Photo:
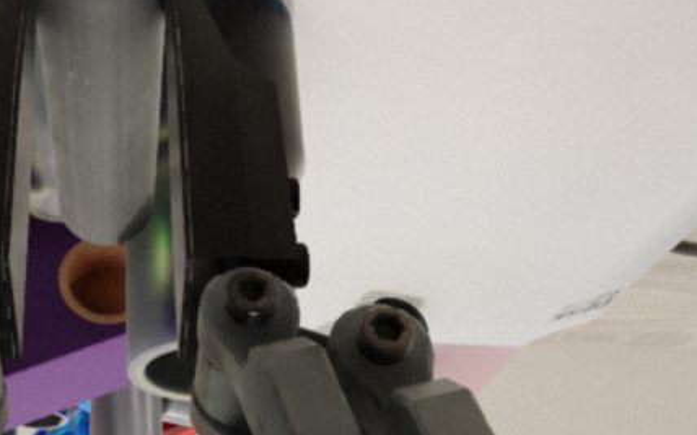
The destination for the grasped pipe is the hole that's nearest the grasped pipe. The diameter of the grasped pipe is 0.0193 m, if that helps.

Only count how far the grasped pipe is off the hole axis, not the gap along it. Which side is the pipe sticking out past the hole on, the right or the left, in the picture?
left
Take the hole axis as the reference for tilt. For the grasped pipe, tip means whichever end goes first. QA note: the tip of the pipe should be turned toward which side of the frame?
Left
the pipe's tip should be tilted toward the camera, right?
yes
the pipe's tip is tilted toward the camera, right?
no
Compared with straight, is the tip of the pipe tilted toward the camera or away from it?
The tip is tilted 6° away from the camera.
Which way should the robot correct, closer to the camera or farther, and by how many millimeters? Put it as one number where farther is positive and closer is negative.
+12 mm
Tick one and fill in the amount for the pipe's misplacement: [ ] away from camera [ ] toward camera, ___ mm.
Toward camera, 12 mm
